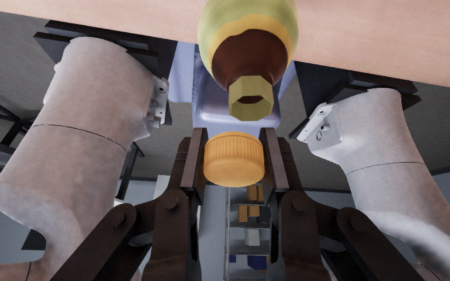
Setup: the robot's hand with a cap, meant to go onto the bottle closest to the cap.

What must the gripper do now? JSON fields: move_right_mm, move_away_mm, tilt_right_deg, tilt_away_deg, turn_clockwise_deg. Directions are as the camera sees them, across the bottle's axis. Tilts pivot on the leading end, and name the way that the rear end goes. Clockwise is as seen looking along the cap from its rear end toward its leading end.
{"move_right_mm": 9.9, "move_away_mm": -6.8, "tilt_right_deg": -1, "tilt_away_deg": 11, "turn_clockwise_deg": 0}
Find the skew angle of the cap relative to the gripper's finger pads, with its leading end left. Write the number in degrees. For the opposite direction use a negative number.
-0.2
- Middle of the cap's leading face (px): (233, 149)
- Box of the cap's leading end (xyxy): [205, 129, 262, 163]
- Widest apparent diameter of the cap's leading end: 58 px
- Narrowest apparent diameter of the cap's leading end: 33 px
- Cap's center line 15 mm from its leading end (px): (233, 173)
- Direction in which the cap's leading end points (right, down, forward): [0.03, -0.79, 0.62]
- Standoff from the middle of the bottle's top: 21.9 mm
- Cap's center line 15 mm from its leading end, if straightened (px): (233, 175)
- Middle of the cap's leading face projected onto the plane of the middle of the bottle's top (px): (233, 116)
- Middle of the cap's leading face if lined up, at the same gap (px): (252, 143)
